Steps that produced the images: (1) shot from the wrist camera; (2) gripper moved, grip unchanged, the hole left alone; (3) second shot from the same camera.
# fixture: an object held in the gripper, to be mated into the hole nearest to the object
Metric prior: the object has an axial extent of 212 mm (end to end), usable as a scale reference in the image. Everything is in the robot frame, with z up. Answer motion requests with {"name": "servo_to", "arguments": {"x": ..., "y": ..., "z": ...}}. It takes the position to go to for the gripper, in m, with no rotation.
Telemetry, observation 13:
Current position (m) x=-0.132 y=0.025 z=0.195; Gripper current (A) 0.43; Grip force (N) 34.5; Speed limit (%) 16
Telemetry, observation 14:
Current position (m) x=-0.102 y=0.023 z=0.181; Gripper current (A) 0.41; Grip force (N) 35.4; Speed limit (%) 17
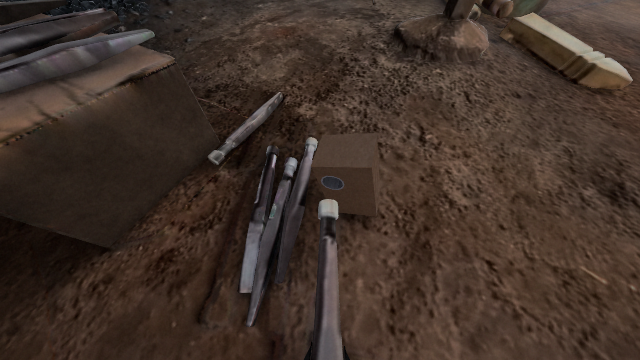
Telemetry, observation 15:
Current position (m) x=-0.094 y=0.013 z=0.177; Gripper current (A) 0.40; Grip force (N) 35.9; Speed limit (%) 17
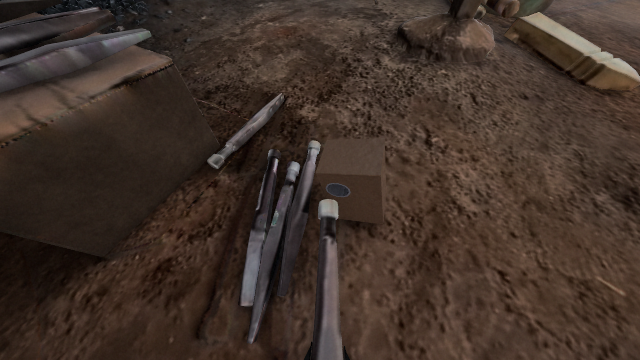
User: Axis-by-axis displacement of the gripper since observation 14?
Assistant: x=0.008 y=-0.010 z=-0.004
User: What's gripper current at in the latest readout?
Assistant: 0.40 A
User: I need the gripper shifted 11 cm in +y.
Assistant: {"name": "servo_to", "arguments": {"x": -0.094, "y": 0.123, "z": 0.177}}
